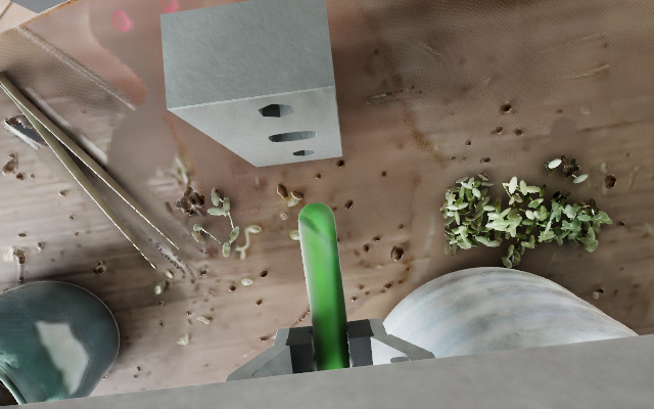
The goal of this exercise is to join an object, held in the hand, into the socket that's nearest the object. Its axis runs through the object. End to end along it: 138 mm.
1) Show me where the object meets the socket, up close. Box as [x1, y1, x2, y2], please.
[110, 60, 450, 400]
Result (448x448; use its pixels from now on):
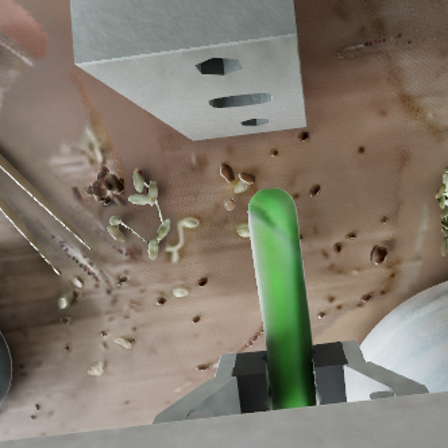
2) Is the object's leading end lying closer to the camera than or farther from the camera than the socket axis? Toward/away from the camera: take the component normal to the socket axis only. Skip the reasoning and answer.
closer
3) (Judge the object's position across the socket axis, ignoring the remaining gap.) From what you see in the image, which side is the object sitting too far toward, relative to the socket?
The right
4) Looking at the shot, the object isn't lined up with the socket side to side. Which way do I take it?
Left
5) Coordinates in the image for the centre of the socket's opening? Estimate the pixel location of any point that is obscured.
(240, 100)
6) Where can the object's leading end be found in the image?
(269, 189)
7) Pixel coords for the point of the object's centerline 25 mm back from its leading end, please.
(278, 268)
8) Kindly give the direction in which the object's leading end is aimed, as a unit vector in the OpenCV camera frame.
[-0.11, -0.99, 0.09]
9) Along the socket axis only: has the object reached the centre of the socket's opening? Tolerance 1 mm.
no
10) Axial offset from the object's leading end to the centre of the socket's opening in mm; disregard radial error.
30.9 mm
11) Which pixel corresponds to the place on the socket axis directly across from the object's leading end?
(250, 192)
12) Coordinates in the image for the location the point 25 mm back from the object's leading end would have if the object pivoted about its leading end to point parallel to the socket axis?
(277, 268)
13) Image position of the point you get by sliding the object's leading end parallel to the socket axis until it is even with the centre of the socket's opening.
(259, 94)
